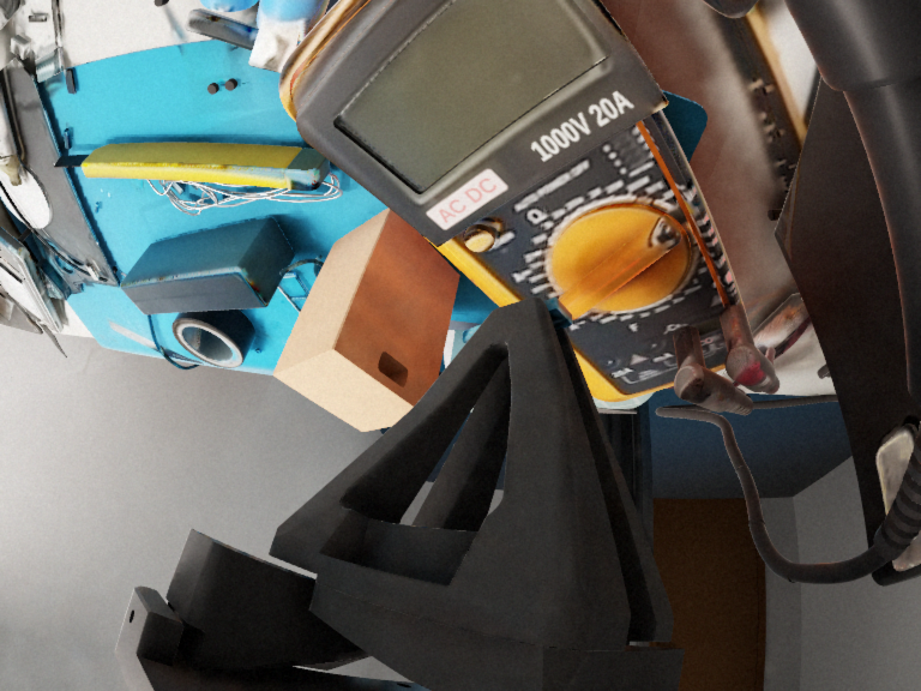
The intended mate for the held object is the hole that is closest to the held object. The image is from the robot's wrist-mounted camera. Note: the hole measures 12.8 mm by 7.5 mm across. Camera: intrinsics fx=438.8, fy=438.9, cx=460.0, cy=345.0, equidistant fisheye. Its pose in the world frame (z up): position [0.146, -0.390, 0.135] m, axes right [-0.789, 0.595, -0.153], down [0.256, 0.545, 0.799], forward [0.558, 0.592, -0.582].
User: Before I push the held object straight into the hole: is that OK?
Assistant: No. Turn the held object 7 deg clockwise, as seen from its rear end. Then push it straight in.
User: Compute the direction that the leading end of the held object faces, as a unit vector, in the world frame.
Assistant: [1.00, 0.01, 0.02]
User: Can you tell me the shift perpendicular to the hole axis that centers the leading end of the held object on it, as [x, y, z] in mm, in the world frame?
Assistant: [0.0, 0.6, -0.2]
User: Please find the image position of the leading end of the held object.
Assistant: (471, 343)
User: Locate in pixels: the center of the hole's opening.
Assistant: (393, 369)
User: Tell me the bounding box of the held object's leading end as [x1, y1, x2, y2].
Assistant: [460, 330, 481, 357]
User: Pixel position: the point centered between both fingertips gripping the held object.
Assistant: (529, 317)
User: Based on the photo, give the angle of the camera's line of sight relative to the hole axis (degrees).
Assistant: 47 deg
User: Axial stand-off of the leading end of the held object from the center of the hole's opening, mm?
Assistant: 31.4 mm
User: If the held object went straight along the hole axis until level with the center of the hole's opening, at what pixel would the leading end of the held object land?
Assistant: (392, 369)
